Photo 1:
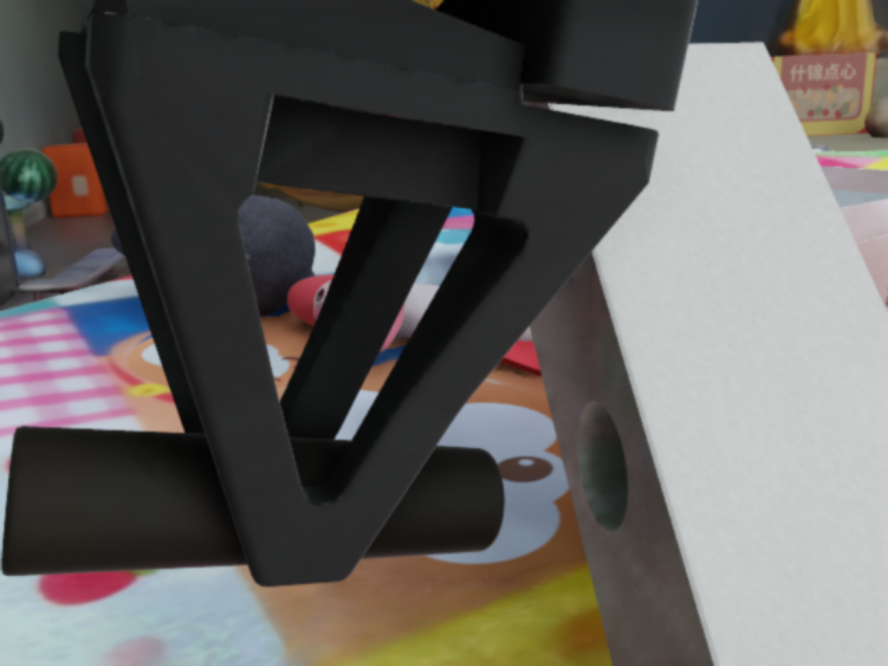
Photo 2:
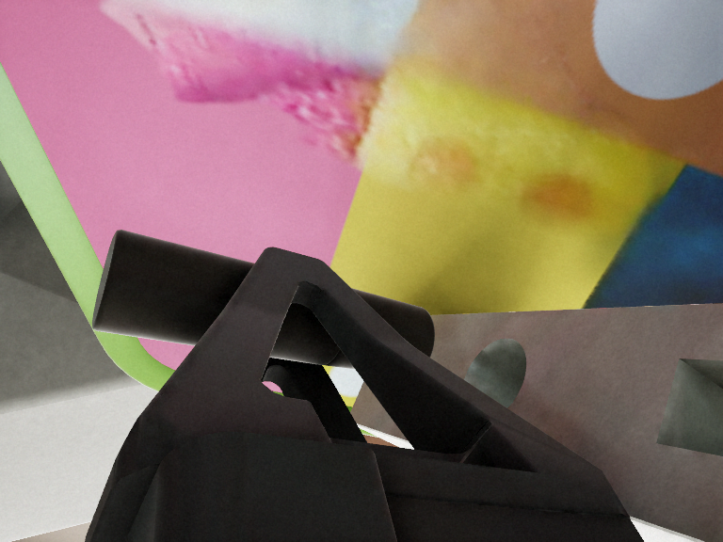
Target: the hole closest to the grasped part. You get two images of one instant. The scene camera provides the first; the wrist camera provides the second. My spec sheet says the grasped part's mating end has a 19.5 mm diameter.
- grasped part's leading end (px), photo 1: [481, 499]
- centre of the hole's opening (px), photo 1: [600, 465]
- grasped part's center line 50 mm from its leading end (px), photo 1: [190, 499]
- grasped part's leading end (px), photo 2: [415, 341]
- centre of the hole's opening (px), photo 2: [492, 378]
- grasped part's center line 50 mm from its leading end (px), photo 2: [224, 303]
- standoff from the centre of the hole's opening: 23.6 mm
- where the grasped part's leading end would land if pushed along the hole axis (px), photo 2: [483, 380]
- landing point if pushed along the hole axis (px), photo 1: [606, 482]
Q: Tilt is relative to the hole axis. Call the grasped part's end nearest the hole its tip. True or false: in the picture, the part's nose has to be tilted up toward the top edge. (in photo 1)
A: True
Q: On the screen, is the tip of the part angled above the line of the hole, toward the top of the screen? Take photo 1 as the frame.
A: No
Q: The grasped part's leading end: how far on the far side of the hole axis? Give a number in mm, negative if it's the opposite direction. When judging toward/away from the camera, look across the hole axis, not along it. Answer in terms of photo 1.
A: -1.6
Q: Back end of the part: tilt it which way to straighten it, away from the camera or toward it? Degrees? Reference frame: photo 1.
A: Away from the camera, 15°
